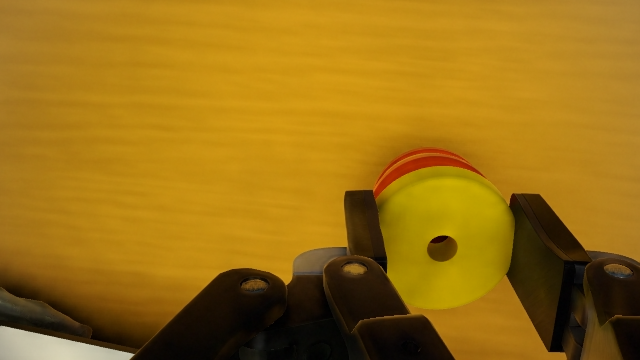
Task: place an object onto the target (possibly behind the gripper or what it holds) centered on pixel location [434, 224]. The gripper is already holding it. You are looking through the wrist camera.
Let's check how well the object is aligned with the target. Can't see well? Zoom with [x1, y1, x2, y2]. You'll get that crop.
[270, 70, 560, 360]
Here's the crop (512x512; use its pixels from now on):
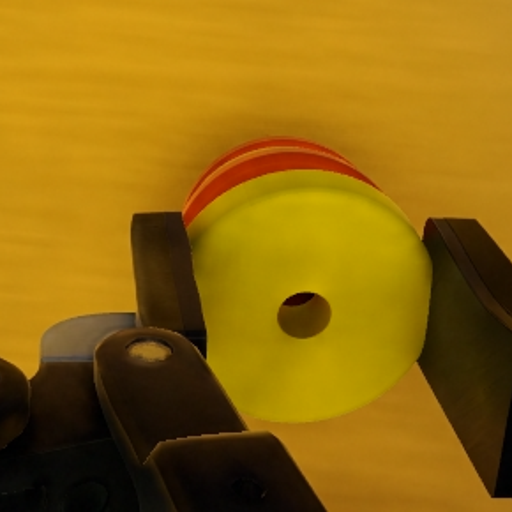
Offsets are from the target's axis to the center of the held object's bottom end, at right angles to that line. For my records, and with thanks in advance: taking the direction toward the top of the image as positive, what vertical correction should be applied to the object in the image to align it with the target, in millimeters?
-1.4 mm
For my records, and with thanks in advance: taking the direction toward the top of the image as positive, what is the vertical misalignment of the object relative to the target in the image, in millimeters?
+1.4 mm
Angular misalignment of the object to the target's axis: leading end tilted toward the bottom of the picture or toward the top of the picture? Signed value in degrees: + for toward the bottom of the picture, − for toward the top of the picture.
-15
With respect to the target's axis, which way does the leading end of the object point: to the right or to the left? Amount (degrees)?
left, 5°
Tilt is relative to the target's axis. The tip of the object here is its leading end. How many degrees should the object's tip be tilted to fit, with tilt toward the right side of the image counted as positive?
5°
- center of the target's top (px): [290, 272]
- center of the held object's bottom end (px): [293, 283]
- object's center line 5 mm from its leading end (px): [299, 300]
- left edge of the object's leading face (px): [164, 286]
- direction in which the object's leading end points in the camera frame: [-0.01, -0.42, 0.91]
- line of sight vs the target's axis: 14°
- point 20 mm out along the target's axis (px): [302, 304]
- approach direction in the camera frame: [0.08, -0.16, 0.98]
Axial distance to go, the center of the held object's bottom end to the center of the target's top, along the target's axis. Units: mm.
Can't tell exactly when looking along the axis: about 10 to 30 mm. A side view would settle it.
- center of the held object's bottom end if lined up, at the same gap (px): [297, 292]
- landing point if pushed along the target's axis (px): [286, 264]
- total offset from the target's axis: 1.5 mm
